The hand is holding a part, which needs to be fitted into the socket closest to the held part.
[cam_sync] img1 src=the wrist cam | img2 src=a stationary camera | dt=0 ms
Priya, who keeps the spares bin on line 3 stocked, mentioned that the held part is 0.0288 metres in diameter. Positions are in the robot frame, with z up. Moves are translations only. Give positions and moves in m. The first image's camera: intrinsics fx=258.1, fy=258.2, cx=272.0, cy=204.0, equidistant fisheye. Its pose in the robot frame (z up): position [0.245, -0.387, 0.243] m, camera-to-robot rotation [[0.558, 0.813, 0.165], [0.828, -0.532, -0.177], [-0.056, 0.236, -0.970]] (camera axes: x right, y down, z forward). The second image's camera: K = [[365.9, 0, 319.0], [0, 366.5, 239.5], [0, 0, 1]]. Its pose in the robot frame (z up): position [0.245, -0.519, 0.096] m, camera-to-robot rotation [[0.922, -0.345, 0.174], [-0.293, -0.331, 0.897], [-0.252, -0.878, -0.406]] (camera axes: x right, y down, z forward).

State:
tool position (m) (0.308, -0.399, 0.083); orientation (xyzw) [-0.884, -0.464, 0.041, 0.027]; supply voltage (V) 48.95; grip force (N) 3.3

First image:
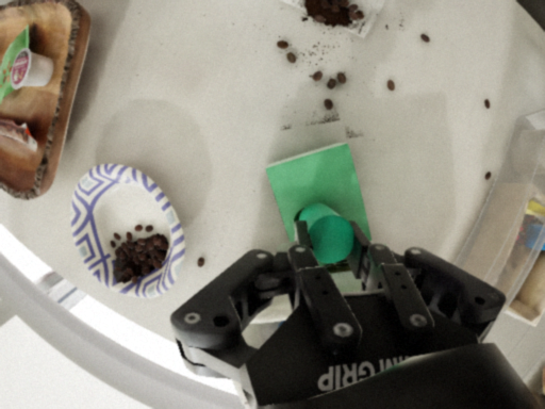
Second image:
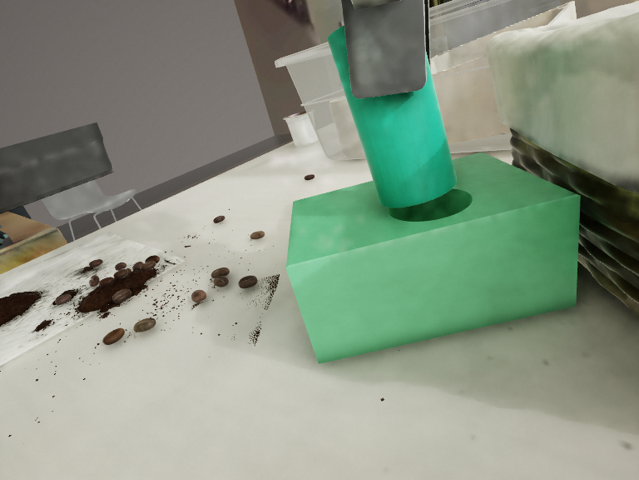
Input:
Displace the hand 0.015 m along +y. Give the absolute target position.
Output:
(0.308, -0.384, 0.083)
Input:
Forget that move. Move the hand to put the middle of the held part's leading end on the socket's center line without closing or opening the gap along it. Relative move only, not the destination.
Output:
(0.001, -0.005, 0.000)
